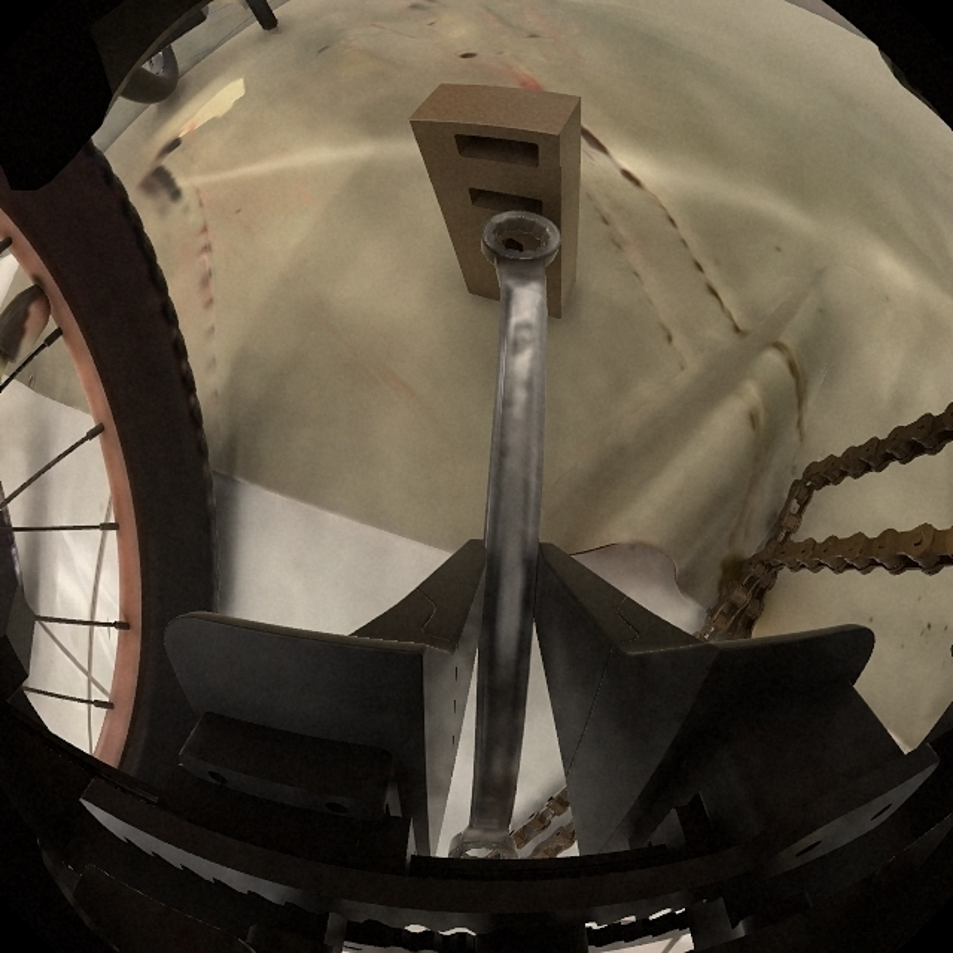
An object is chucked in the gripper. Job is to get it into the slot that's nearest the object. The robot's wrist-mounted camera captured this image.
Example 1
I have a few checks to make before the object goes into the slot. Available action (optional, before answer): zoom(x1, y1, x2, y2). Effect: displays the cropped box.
zoom(280, 70, 710, 500)
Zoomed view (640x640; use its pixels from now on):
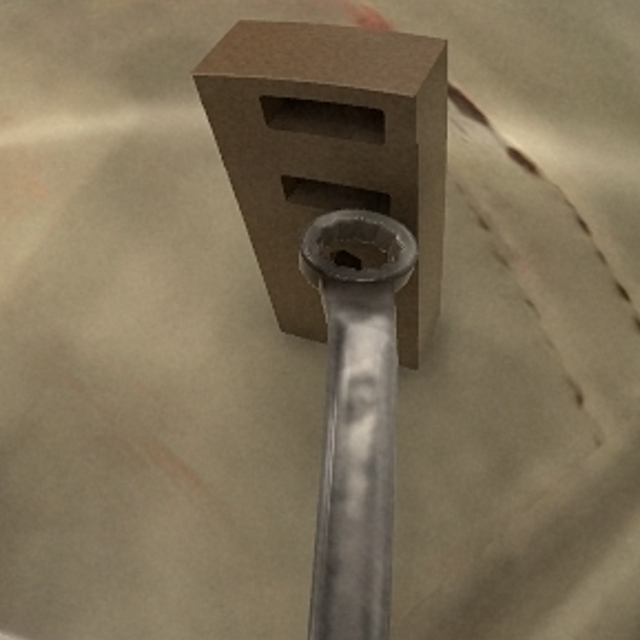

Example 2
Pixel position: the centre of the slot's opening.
(335, 197)

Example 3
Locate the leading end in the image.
(357, 218)

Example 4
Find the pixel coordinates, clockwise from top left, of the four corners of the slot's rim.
(279, 174), (390, 194), (391, 223), (286, 202)

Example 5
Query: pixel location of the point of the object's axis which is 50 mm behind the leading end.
(351, 433)

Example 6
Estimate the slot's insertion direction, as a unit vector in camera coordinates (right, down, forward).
[0.39, -0.92, 0.10]

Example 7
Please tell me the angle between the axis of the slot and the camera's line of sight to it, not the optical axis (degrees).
50°

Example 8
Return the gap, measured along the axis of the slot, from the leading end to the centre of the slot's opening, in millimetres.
5.0 mm

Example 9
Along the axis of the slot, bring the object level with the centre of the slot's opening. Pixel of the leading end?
(365, 203)

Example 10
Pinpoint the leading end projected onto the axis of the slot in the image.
(327, 212)

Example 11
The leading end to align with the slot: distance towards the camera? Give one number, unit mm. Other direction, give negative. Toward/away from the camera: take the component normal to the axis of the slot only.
-2.9

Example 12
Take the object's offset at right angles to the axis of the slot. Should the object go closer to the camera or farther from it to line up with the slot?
Farther

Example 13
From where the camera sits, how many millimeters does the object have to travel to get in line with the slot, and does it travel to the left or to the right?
6.3 mm, to the left

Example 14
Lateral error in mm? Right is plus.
6.3 mm

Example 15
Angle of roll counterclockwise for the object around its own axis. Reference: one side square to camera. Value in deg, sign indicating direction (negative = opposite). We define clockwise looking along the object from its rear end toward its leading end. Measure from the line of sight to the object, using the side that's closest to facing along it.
-3

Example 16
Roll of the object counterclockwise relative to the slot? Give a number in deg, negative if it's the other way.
-10
